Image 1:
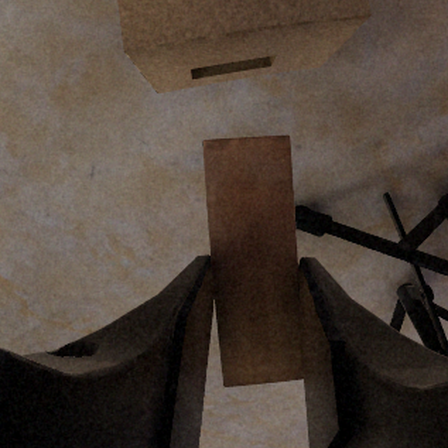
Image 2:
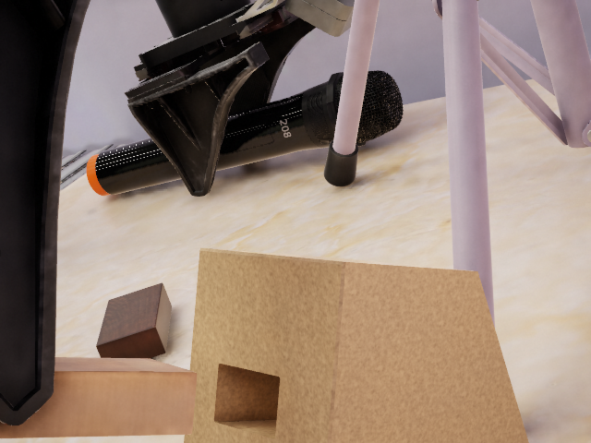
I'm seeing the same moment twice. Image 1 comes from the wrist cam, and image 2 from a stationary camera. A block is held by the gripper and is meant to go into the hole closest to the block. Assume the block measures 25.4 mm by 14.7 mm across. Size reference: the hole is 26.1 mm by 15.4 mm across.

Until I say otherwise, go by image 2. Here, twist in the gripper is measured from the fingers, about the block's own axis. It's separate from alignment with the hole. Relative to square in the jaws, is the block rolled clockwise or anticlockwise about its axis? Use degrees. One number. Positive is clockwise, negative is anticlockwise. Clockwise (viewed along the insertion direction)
+6
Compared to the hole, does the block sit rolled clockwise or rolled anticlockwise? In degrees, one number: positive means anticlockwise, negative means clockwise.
0
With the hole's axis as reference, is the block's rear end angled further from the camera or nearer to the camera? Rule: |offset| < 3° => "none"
further
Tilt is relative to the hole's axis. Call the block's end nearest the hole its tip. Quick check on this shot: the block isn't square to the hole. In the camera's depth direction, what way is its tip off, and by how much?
Toward the camera, 7°
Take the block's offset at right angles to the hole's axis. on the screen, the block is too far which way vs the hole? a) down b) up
b
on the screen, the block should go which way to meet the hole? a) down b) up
a
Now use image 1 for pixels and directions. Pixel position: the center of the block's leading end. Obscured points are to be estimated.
x=245, y=138
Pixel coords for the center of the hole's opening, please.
x=232, y=67
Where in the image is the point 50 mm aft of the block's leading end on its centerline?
x=256, y=300
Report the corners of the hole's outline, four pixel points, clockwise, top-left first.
x=189, y=69, x=277, y=55, x=271, y=66, x=192, y=79
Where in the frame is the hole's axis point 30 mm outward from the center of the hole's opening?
x=249, y=163
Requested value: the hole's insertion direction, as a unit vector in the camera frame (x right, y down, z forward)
[-0.18, -0.98, -0.05]
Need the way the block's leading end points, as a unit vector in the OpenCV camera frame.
[-0.06, -1.00, -0.04]
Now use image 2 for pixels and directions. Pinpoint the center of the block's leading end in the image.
x=171, y=395
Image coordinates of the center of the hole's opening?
x=245, y=400
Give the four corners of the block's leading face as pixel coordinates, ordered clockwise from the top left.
x=151, y=358, x=198, y=372, x=193, y=435, x=146, y=416
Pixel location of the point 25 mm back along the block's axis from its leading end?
x=74, y=395
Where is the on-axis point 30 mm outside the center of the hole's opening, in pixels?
x=144, y=402
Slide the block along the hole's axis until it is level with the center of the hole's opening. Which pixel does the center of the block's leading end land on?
x=246, y=393
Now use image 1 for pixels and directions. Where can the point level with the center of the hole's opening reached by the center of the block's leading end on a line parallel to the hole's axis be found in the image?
x=232, y=66
